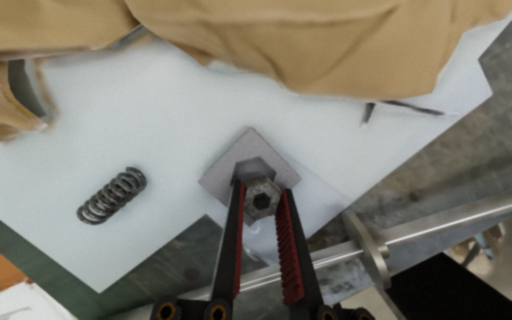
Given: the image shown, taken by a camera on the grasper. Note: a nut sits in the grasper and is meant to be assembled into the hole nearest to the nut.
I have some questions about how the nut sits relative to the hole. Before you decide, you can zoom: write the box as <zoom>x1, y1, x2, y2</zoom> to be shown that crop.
<zoom>180, 130, 310, 260</zoom>
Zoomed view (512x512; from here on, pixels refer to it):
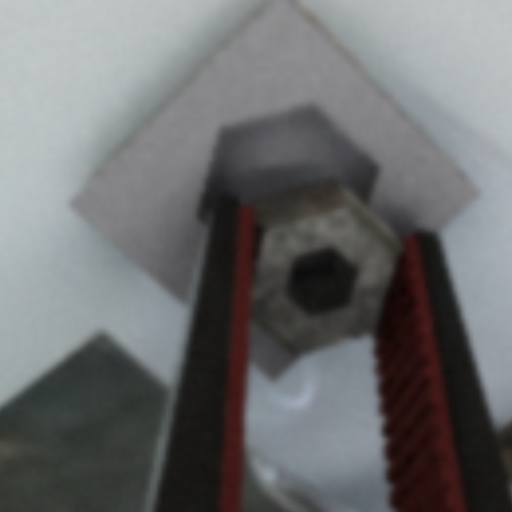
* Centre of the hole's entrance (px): (287, 192)
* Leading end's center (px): (309, 251)
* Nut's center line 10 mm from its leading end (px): (317, 270)
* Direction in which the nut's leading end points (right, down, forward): [-0.14, -0.20, 0.97]
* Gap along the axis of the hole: 3 mm
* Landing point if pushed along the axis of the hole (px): (308, 245)
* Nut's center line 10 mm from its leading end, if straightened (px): (312, 272)
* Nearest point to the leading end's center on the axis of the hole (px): (288, 197)

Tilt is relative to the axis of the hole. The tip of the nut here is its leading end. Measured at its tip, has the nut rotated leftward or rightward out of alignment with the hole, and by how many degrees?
Leftward, 6°

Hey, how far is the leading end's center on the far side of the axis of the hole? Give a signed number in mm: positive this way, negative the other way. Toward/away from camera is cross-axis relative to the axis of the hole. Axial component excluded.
12

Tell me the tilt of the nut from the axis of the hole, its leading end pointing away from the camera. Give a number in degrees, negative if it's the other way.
2

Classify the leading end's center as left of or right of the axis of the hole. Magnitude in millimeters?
3 mm right
